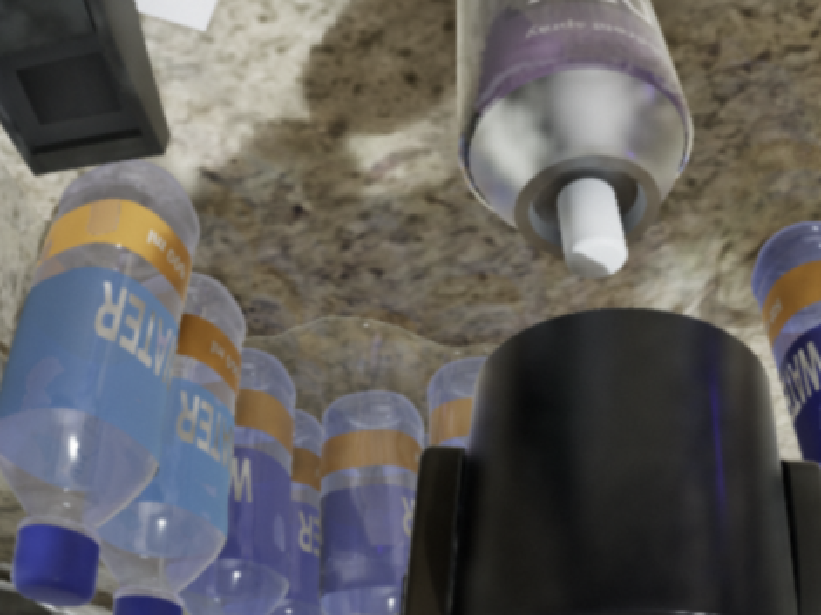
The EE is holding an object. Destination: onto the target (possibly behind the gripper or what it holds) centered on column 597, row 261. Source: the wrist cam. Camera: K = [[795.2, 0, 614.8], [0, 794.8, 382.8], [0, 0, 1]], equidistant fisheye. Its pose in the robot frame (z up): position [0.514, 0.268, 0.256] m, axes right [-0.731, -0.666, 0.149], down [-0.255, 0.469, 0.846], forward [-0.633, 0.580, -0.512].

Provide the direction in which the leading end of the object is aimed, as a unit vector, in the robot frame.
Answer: [-0.16, -0.04, -0.99]
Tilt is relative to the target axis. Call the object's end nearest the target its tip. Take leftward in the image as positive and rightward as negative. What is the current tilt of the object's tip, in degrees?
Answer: -8°
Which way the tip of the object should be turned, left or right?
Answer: It should be turned to the left.
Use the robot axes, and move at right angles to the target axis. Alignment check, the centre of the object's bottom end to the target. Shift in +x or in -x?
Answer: +x
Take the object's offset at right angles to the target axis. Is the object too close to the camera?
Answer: No.
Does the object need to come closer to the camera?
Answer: Yes.
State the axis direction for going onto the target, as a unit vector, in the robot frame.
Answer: [0.00, 0.00, -1.00]
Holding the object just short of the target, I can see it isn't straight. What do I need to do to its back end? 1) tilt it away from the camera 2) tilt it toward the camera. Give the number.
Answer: 1
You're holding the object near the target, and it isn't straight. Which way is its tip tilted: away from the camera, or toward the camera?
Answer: away
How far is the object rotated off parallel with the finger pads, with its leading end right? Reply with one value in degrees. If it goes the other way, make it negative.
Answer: 0
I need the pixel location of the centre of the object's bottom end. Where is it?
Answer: [622, 404]
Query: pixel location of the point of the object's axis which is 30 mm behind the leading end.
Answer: [623, 565]
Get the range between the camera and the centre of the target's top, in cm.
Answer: 15.3 cm
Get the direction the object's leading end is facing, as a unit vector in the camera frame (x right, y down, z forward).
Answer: [0.00, -0.81, 0.58]
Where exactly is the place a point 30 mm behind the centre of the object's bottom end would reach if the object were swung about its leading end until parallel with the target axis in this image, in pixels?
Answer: [651, 568]
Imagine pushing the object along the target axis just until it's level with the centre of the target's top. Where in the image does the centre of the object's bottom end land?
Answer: [598, 270]
